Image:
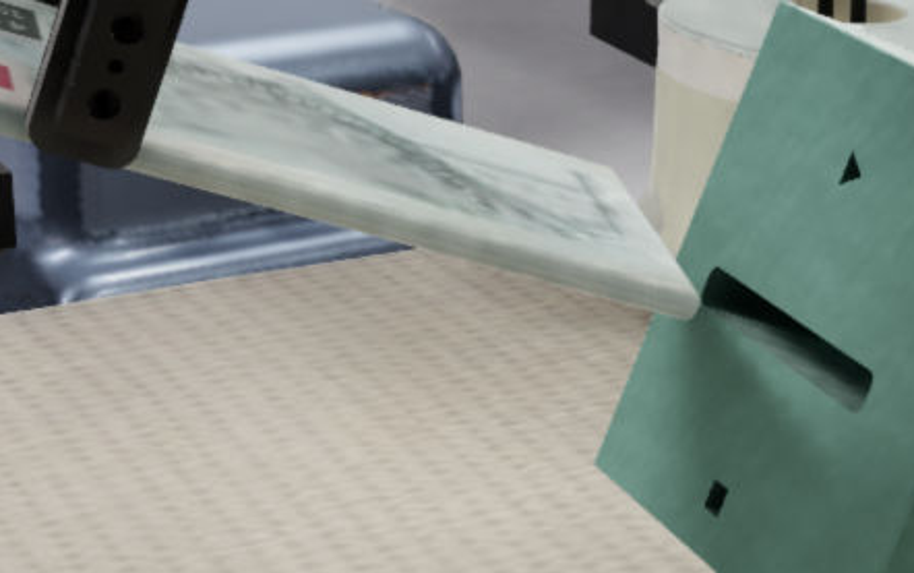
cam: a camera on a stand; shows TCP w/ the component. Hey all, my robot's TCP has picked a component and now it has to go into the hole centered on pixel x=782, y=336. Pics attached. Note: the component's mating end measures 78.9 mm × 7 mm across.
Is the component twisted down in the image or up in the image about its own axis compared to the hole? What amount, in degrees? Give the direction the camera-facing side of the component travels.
Down, 8.2°
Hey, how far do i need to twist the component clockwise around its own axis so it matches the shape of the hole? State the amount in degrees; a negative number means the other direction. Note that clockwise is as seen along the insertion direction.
-8.2
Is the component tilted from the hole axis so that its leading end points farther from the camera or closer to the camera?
Closer
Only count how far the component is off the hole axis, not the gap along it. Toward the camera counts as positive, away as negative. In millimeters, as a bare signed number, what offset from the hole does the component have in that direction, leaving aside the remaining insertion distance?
-23
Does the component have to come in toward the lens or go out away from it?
in
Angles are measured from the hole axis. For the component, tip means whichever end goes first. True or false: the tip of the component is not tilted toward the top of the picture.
False
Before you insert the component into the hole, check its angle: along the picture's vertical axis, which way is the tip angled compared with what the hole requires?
Up
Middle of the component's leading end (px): (653, 242)
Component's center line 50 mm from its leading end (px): (455, 185)
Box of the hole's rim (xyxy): [698, 263, 876, 416]
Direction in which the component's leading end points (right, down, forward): [0.87, 0.21, 0.45]
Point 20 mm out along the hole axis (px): (711, 314)
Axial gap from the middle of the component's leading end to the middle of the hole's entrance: 27 mm
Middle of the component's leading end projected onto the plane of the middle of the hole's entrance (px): (747, 272)
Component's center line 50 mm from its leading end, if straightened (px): (466, 182)
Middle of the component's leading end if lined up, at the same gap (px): (686, 306)
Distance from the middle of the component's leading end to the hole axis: 26 mm
